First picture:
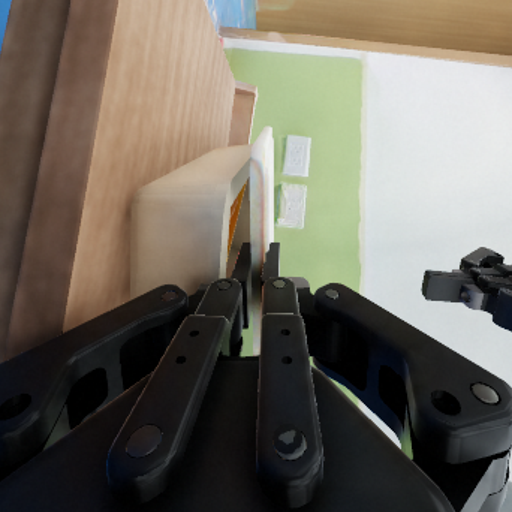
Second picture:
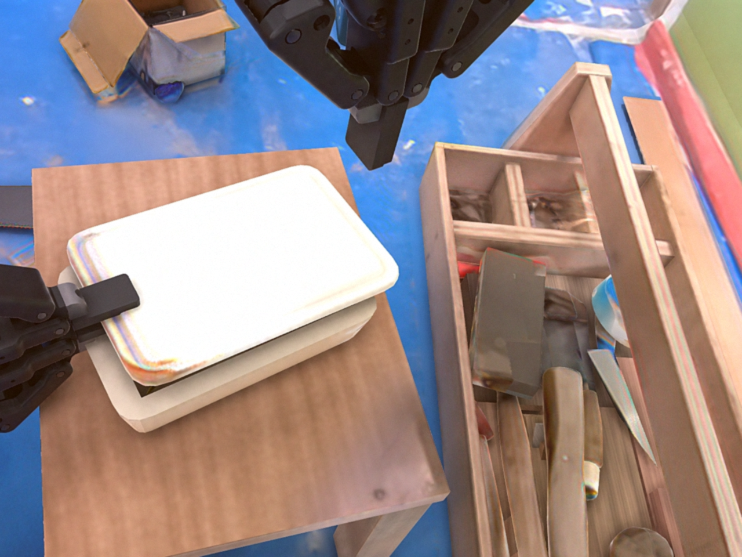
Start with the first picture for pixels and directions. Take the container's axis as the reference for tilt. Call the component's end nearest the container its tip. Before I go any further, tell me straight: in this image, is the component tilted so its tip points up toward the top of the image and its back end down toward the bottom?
No
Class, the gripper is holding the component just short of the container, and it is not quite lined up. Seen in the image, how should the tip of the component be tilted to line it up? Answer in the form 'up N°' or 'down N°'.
up 6°
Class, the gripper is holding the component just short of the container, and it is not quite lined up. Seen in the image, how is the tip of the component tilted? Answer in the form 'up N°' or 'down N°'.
down 6°
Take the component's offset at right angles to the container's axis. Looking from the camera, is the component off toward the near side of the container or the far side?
Far side
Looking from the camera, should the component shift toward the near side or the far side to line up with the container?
Near side
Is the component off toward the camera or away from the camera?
away from the camera
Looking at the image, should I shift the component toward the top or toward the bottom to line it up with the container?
Shift it toward the bottom of the image.
